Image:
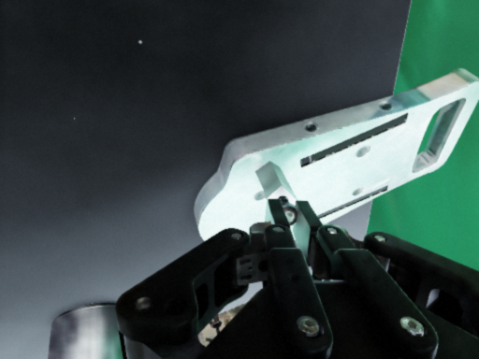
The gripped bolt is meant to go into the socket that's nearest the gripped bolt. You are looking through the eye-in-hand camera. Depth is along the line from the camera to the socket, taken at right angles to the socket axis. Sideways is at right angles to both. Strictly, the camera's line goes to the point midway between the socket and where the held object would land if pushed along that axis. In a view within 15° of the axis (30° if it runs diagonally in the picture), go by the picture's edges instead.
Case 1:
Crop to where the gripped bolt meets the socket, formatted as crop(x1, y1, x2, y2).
crop(250, 150, 350, 250)
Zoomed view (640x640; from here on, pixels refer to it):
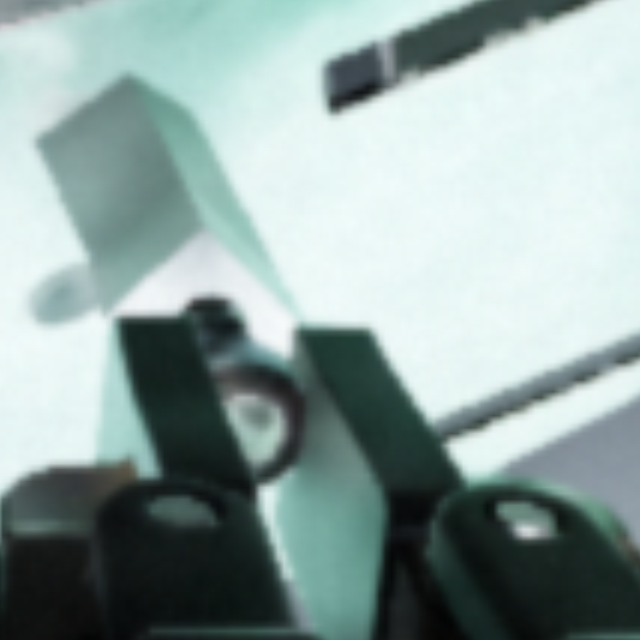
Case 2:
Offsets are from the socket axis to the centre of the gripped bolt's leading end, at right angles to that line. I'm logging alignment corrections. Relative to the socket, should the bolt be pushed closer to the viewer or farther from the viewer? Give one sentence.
It should be pushed farther from the viewer.
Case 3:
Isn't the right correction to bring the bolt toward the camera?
No
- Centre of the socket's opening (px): (212, 331)
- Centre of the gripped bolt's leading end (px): (212, 340)
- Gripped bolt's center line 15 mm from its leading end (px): (233, 394)
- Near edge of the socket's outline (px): (198, 297)
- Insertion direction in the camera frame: [0.01, -0.27, 0.96]
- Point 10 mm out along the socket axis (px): (225, 363)
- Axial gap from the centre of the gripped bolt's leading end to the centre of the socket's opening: 14.7 mm
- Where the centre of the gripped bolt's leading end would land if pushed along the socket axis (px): (194, 294)
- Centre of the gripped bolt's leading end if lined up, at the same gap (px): (231, 380)
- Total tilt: 1°
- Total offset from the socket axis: 4.7 mm
